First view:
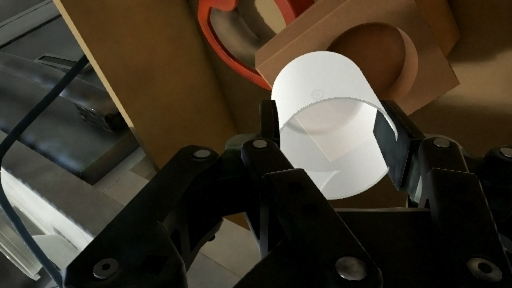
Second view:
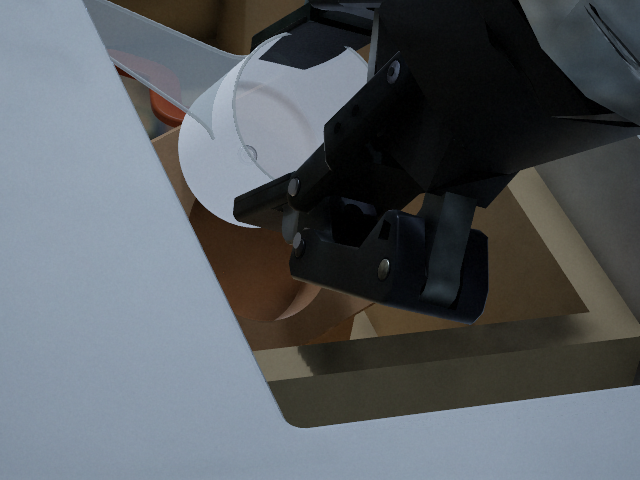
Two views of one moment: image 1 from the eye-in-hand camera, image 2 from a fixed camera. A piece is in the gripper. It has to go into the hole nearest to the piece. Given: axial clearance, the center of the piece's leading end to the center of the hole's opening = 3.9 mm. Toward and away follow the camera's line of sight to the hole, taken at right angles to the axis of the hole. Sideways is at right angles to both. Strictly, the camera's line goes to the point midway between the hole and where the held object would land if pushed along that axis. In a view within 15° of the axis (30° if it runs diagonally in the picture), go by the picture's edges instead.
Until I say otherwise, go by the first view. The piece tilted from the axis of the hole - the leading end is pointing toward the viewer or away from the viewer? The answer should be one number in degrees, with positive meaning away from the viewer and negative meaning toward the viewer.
-3

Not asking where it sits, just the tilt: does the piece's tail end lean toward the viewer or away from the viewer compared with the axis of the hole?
away

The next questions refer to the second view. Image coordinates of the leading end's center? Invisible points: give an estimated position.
(246, 155)

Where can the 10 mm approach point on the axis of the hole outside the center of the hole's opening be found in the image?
(275, 235)

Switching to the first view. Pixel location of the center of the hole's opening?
(367, 72)

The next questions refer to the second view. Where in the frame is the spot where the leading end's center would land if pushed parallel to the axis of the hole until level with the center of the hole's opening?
(240, 158)

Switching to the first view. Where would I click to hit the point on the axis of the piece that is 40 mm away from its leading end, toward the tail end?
(331, 140)

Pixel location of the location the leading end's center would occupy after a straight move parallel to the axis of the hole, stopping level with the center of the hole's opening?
(316, 90)

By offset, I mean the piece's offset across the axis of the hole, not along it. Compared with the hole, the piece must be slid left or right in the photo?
Right

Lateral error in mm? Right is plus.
-24.9 mm

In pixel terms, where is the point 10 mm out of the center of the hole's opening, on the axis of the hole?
(373, 80)

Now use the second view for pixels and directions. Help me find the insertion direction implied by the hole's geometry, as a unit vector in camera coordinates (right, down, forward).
[-0.47, 0.19, 0.86]

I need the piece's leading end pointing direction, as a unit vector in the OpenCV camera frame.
[-0.40, 0.21, 0.89]

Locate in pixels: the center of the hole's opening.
(260, 241)

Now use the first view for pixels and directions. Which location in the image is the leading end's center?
(317, 93)

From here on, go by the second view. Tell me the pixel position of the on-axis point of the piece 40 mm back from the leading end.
(299, 120)
